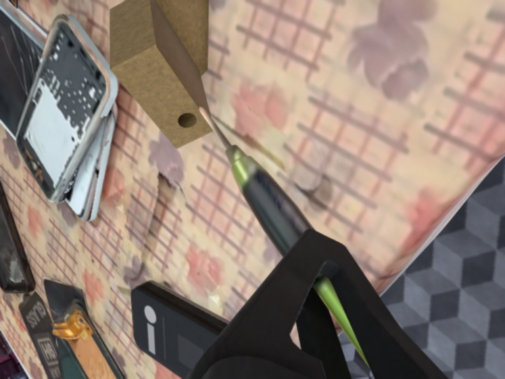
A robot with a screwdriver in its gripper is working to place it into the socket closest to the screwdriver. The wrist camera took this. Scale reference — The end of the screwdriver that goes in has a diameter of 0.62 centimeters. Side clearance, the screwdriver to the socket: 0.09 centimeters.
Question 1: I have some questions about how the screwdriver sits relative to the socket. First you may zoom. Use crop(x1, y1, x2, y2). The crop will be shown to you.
crop(160, 70, 260, 170)
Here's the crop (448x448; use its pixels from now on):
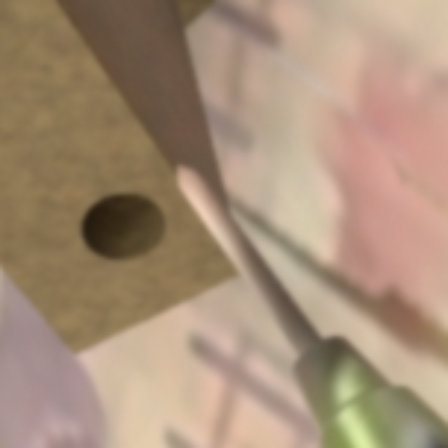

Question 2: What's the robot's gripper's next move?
Tilt the screwdriver's rear end 18 deg left and 8 deg toward the camera, pivoting on its leading end. Shift the screwdriver 6 mm left and 7 mm away from the camera. Then slide it straight in.

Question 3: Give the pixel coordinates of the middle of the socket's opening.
x=123, y=227

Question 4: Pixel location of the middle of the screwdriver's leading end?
x=179, y=165

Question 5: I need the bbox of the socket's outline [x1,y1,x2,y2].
[81, 193, 165, 260]

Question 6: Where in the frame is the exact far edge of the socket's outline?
x=131, y=259

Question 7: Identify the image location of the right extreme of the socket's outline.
x=165, y=219

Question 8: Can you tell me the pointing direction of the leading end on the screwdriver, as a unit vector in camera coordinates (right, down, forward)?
[-0.51, -0.72, 0.47]

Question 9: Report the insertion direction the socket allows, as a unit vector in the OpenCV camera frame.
[-0.22, -0.73, 0.64]

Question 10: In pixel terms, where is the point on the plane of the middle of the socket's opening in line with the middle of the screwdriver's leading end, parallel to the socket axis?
x=176, y=153

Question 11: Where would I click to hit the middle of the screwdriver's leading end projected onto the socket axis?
x=126, y=240
